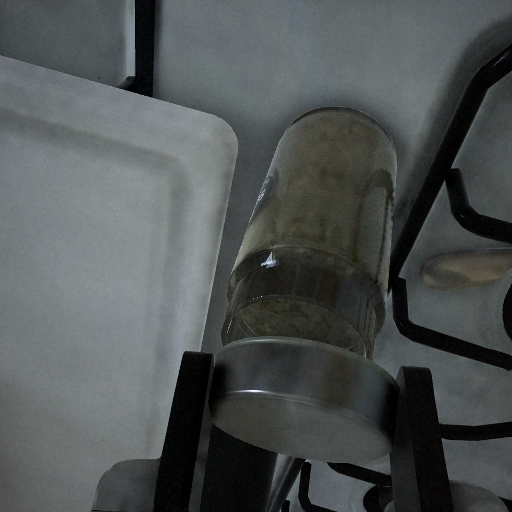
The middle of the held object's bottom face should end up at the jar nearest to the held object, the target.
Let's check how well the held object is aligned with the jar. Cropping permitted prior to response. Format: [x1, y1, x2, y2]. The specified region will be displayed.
[150, 220, 440, 510]
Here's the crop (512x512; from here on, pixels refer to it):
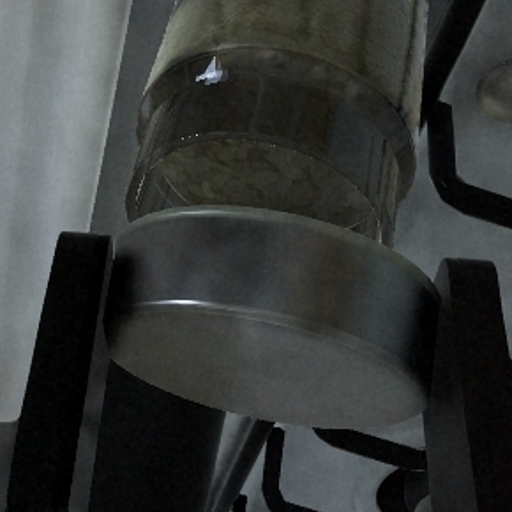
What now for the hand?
Swing the held object's rear end 14 deg closer to the camera, pivoting on its leading end. Move the held object 0.4 cm left and 0.3 cm closer to the camera. Then push it straight on.
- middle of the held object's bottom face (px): (274, 279)
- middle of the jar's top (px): (255, 229)
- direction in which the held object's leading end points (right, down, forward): [0.21, -0.82, 0.53]
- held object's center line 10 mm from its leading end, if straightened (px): (263, 340)
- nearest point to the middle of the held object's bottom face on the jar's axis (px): (248, 260)
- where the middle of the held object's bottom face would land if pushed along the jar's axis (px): (281, 247)
